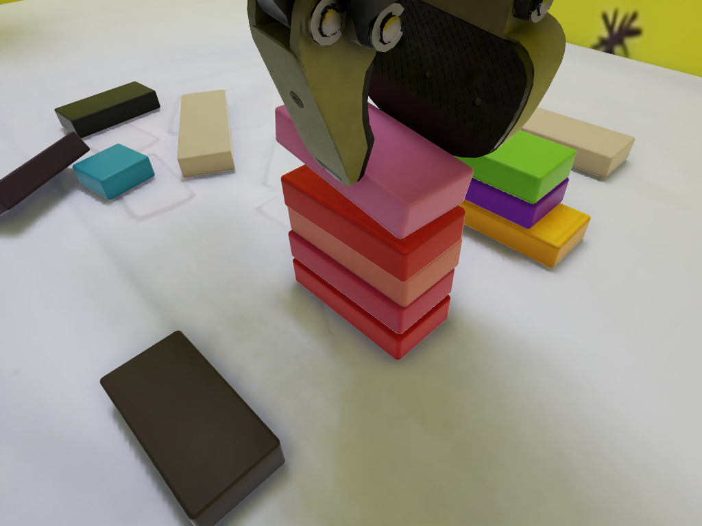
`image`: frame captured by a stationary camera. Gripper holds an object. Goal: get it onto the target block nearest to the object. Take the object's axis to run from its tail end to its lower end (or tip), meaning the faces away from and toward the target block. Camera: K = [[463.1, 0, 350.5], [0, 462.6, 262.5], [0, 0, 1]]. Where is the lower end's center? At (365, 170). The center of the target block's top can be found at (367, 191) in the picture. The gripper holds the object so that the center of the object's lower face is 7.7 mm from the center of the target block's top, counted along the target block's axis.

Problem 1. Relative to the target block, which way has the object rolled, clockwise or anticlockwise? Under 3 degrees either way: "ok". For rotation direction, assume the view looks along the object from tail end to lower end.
ok
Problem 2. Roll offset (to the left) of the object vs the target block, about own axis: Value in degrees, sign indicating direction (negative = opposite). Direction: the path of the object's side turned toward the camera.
2
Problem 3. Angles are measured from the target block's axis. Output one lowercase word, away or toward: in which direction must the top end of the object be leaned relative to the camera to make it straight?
away
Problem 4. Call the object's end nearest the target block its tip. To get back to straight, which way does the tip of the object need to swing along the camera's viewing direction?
Toward the camera
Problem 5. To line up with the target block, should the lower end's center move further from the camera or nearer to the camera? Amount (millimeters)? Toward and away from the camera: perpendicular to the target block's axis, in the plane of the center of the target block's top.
nearer, 0.3 mm
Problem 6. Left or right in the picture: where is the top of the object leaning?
Right
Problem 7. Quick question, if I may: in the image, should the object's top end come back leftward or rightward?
It should come back 8° leftward.
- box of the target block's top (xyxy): [277, 144, 469, 254]
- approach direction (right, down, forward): [0.04, 0.73, 0.68]
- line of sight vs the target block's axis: 56 degrees
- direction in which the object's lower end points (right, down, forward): [-0.09, 0.68, 0.73]
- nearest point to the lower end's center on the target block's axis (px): (367, 171)
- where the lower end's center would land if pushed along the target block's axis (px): (365, 190)
